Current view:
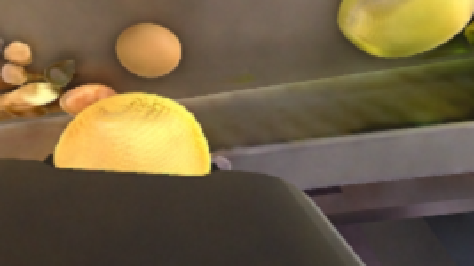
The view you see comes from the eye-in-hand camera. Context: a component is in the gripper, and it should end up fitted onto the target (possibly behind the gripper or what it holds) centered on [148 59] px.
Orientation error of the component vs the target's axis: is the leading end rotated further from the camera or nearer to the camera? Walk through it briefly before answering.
Leading end at (134, 171)
10 mm back along its center line: (134, 189)
If it were straight, that would be at (133, 191)
The difference has a component of 1.8 px nearer to the camera
At about 2.39 px/mm, that's 1.8 / 2.39 = 0.8 mm
Its rear end leans asin(0.8 / 10) = 5° that way, so its leading end points further from the camera
Answer: Further
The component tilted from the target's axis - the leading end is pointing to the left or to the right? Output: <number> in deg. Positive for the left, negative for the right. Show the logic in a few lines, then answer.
Leading end at (134, 171)
10 mm back along its center line: (134, 189)
If it were straight, that would be at (133, 191)
The difference has a component of 0.4 px to the right
At about 3.01 px/mm, that's 0.4 / 3.01 = 0.1 mm
Its rear end leans asin(0.1 / 10) = 1° that way, so its leading end points to the left
Answer: 1
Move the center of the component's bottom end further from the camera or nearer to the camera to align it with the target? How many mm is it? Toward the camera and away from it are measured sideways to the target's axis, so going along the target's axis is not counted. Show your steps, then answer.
Leading end at (134, 171), target at (148, 59)
Gap along the axis ≈ 70.4 mm
Pushed straight on, it lands at (141, 77)
Its miss has a component of 18.4 px further from the camera
Scale that way ≈ 1.82 px/mm
Offset = 18.4 / 1.82 = 10.1 mm
Answer: 10.1 mm nearer
